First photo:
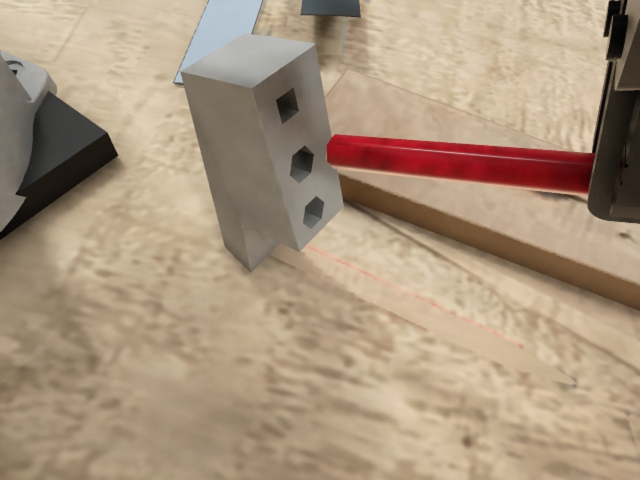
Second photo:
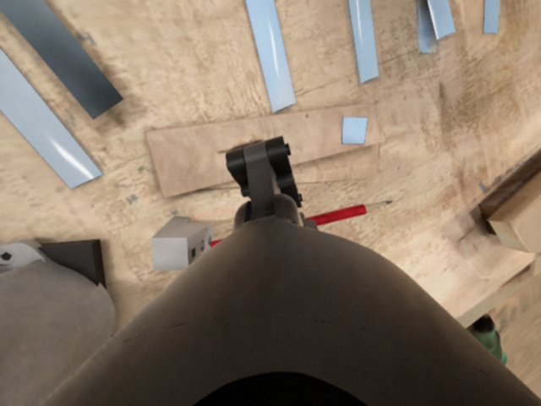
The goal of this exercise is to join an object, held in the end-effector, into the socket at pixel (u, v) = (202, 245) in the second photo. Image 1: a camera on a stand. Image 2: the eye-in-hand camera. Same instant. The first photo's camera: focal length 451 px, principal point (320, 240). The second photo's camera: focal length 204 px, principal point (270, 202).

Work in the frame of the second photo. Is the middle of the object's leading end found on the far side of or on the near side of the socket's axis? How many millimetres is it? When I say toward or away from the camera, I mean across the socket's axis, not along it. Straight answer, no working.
near side, 8 mm
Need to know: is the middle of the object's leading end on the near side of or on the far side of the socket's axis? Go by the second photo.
near side
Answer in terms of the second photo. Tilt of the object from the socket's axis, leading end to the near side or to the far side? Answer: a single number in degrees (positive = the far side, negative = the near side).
5
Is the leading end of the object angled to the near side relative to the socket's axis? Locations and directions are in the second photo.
no
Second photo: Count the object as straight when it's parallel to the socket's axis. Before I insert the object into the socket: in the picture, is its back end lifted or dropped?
Lifted
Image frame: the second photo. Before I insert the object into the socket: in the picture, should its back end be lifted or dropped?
Dropped
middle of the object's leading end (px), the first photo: (331, 151)
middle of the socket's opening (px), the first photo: (302, 164)
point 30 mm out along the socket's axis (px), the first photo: (384, 192)
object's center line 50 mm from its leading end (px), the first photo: (518, 169)
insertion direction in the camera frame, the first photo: [-0.78, -0.34, 0.53]
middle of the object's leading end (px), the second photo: (212, 246)
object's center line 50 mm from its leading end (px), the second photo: (265, 234)
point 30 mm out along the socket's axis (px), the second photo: (233, 245)
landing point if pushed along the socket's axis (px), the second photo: (199, 246)
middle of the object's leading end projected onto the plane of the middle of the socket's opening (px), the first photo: (299, 142)
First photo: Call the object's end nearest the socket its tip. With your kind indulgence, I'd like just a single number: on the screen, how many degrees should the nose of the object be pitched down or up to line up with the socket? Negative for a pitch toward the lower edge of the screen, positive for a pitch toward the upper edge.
+10°
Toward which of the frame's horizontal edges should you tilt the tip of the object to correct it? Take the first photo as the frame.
Toward the top edge
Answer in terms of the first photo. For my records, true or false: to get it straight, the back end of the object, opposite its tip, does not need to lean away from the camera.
True
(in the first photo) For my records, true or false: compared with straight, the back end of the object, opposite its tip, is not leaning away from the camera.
False
